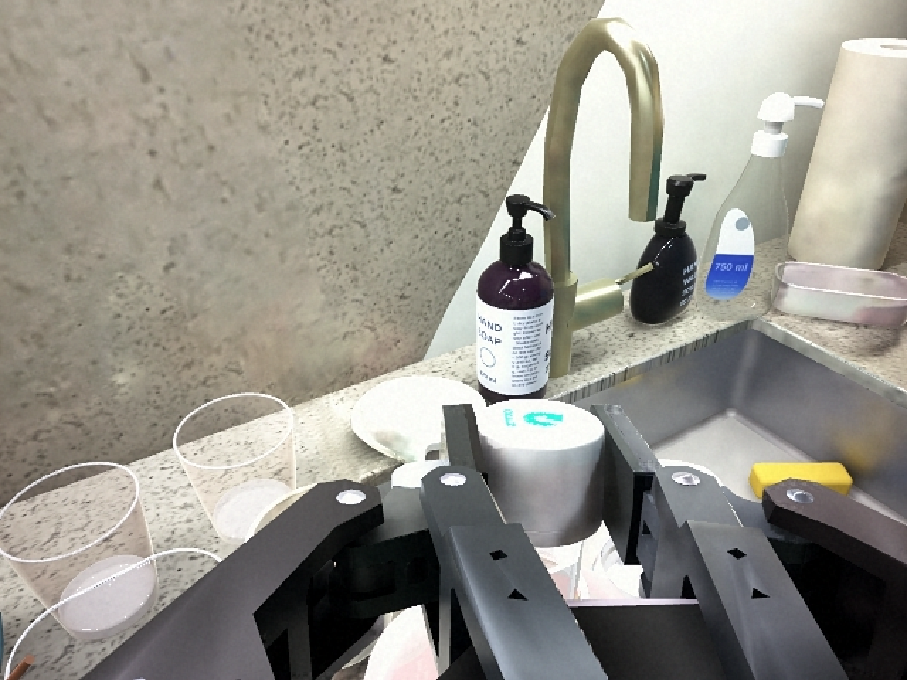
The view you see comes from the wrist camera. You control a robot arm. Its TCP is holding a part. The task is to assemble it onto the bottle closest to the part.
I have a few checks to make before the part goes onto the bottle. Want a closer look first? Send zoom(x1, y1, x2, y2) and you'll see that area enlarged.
zoom(380, 350, 650, 620)
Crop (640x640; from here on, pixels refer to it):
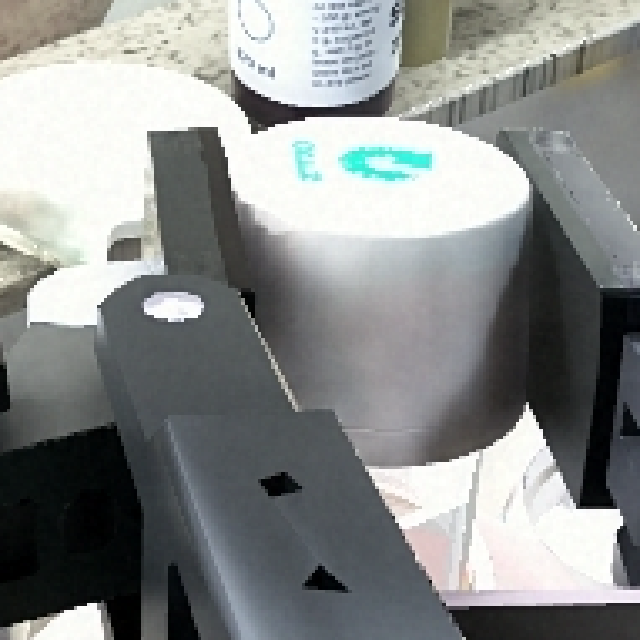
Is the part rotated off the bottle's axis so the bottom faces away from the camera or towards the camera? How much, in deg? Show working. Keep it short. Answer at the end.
If it were straight, the part would be seen about 43° from end-on
It's seen about 60° from end-on
Its top leans 60 - 43 = 17° away from the camera, so its bottom points towards the camera
So: Towards, 17 degrees
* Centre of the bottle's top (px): x=356, y=433
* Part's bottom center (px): x=363, y=380
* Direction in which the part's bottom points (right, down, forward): [-0.03, 0.96, 0.27]
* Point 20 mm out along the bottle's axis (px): x=364, y=293
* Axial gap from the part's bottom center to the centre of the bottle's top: 8.5 mm
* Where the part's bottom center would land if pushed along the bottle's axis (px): x=360, y=437
